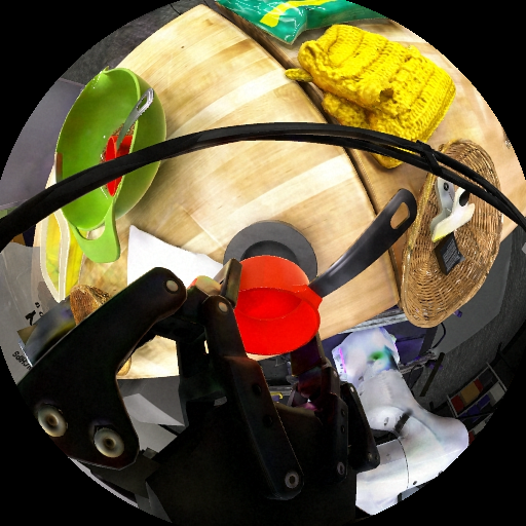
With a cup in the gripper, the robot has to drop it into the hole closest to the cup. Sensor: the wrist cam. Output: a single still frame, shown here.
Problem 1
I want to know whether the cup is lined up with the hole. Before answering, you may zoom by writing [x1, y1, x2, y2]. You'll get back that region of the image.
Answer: [170, 160, 360, 350]
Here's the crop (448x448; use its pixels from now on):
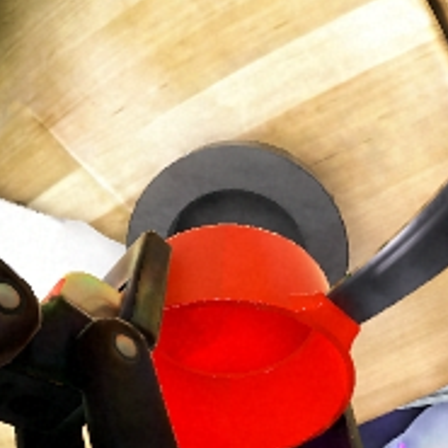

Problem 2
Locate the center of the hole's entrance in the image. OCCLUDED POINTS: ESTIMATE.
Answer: x=234, y=260

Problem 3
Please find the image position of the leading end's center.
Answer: x=227, y=310

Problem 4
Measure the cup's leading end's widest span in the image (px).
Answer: 203 px

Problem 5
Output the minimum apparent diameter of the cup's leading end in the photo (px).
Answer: 154 px

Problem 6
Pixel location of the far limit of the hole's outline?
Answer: x=216, y=320

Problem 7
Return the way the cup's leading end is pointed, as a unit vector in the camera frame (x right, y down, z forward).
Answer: [0.02, -0.54, 0.84]

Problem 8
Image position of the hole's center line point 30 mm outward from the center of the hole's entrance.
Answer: x=225, y=289

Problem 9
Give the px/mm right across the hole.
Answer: 2.3

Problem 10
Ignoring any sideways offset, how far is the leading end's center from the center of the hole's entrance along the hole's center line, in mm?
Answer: Unclear at this size: roughly 55 to 76 mm. A closer look would settle it.

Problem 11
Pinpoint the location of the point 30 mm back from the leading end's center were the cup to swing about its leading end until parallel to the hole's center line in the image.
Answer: x=210, y=371

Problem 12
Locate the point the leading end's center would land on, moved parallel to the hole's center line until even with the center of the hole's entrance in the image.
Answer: x=249, y=234

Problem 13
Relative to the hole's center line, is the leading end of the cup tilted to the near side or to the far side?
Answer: near side

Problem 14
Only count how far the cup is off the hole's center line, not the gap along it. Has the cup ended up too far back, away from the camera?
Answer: No

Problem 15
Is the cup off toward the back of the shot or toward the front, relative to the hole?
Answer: Toward the front

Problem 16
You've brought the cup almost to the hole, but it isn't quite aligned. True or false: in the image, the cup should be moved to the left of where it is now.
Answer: True

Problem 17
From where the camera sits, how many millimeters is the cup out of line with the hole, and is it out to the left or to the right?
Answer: 2.9 mm, to the right
